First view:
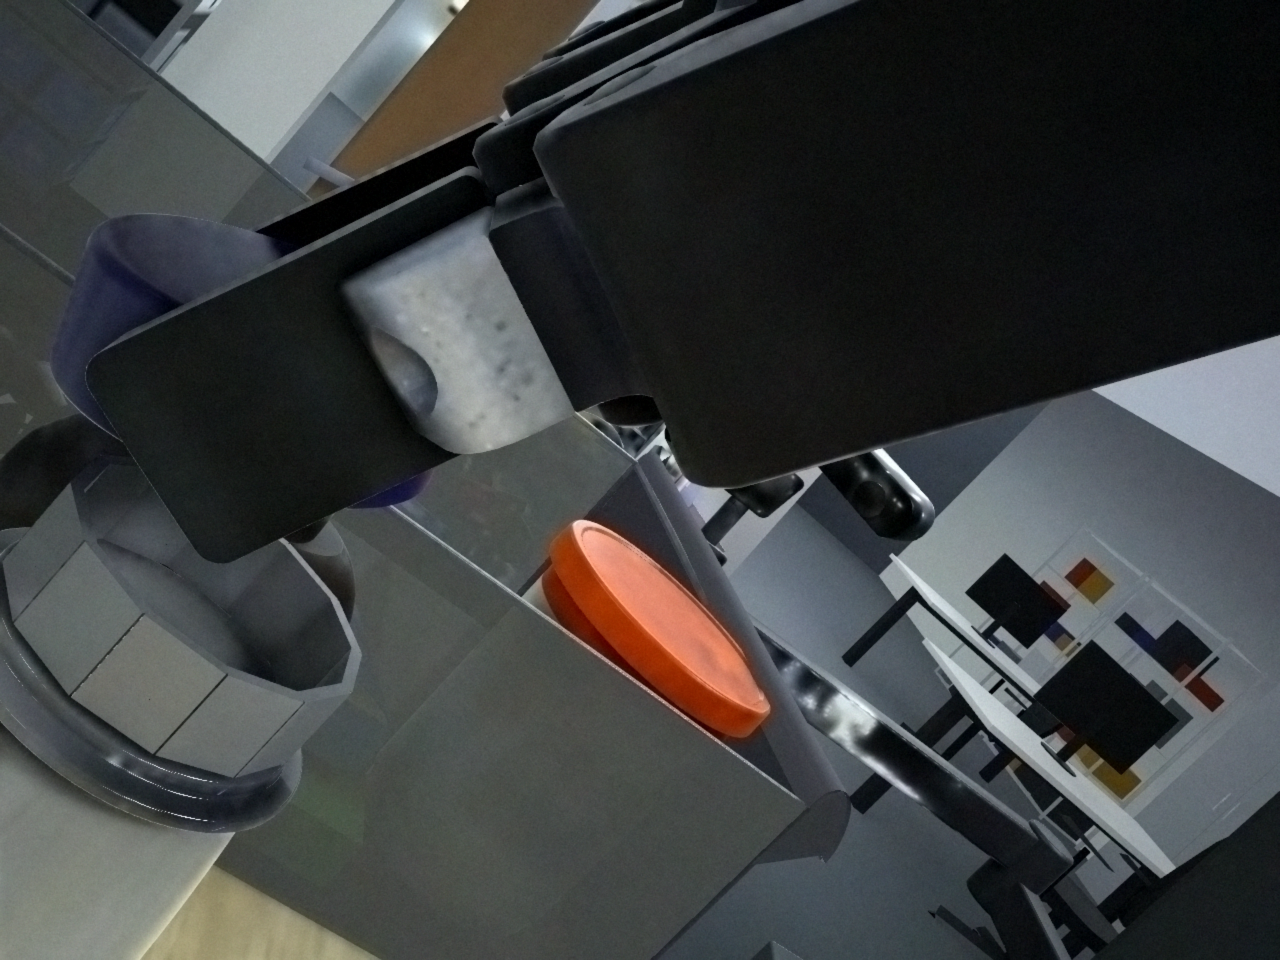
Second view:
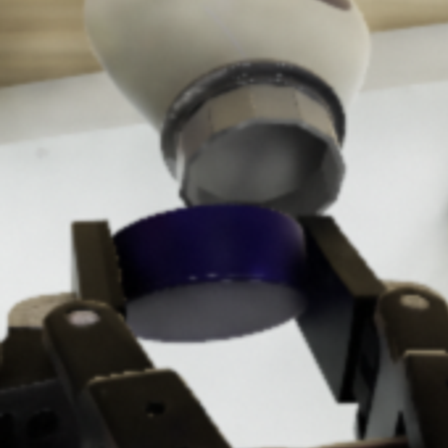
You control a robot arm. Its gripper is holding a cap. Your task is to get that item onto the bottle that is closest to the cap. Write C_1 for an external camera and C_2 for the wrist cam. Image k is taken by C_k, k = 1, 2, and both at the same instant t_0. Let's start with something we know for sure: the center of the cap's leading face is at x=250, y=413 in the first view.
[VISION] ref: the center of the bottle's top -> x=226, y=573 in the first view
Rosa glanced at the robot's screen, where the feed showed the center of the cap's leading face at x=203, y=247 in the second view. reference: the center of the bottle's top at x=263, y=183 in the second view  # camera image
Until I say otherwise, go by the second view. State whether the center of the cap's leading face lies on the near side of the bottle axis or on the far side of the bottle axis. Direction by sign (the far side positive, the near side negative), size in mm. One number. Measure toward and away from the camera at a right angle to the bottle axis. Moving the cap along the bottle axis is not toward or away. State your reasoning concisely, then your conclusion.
The second view: leading end at x=203, y=247, bottle at x=263, y=183
The first view: leading end at x=250, y=413, bottle at x=226, y=573
Let g be the gap along the axis, d the offset away from the second view's camera, and s the offset to the right in the second view
s ≈ -14.0 mm
In the second view it looks 10.0 mm out along the axis: 0.7 g + 0.71 d + 0.04 s = 10.0
In the first view it looks 14.3 mm out along the axis: 0.91 g - 0.15 d - 0.39 s = 14.3
Solving: g = 10.5 mm, d = 4.6 mm
Answer: 4.6
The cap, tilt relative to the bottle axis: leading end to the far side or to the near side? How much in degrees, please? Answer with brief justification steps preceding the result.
If it were straight, the cap would be seen about 48° from end-on
It's seen about 68° from end-on
Its rear end leans 68 - 48 = 20° to the far side, so its leading end points to the near side
Answer: Near side, 20°
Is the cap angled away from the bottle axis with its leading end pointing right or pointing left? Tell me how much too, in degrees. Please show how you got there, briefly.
Leading end at x=203, y=247
10 mm back along its center line: x=207, y=294
If it were straight, that would be at x=207, y=286
The difference has a component of 1.5 px left
At about 5.2 px/mm, that's 1.5 / 5.2 = 0.3 mm
Its rear end leans asin(0.3 / 10) = 2° that way, so its leading end points right
Answer: Right, 2°
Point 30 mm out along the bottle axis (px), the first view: x=421, y=353
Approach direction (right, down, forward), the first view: [-0.68, 0.72, 0.17]
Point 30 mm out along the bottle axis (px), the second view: x=285, y=298
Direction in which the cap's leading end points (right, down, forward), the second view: [-0.03, -0.87, 0.48]
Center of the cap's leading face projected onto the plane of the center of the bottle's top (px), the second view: x=198, y=209
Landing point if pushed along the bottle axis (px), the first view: x=189, y=484
